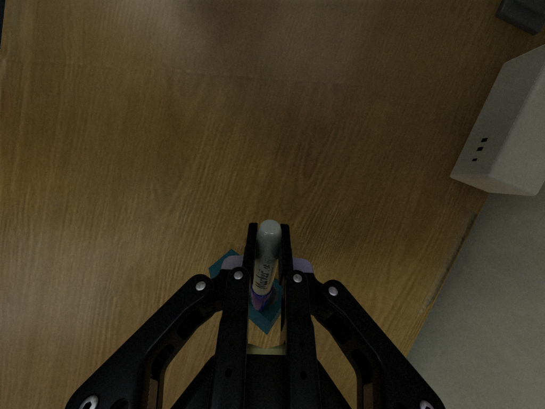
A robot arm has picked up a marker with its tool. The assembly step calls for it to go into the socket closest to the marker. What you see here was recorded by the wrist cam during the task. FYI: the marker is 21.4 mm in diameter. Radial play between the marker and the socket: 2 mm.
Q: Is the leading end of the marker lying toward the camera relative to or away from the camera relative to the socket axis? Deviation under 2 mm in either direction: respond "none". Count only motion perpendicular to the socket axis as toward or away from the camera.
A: Toward
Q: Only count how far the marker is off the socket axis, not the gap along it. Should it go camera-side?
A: No.
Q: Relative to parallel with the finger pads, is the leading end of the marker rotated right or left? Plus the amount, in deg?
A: Left, 1 degree
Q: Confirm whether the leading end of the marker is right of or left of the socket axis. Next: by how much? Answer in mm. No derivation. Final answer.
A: Left, 5.4 mm
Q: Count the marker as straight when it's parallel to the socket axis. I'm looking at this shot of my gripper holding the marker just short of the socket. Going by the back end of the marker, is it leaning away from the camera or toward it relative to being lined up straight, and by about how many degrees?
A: Toward the camera, 2°
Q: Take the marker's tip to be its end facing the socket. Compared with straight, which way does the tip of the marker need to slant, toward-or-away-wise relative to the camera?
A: Toward the camera
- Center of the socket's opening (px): (265, 293)
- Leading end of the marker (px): (259, 303)
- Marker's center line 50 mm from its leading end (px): (262, 282)
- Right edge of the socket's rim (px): (276, 295)
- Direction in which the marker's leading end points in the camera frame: [-0.10, 0.75, 0.65]
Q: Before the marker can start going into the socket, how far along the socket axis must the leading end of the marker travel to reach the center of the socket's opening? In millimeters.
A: Can't tell exactly from this far: roughly 0 to 19 mm. A closer look would help.
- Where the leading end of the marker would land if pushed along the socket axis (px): (259, 304)
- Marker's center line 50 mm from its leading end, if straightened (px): (262, 281)
